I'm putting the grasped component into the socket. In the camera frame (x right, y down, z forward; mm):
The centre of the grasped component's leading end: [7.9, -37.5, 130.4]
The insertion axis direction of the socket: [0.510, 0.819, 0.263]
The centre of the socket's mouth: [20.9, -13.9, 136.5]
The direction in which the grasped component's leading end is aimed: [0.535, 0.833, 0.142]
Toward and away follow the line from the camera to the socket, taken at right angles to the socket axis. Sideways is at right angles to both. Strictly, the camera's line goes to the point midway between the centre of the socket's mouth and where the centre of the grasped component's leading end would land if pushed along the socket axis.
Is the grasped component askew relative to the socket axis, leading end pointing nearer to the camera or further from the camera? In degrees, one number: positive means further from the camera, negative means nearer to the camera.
-6.8
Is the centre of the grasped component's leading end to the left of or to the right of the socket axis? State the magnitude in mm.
Right, 1.2 mm
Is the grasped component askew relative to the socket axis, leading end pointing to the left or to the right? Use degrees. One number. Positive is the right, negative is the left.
2.2
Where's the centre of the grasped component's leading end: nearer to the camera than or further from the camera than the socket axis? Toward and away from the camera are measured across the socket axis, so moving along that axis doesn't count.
Further
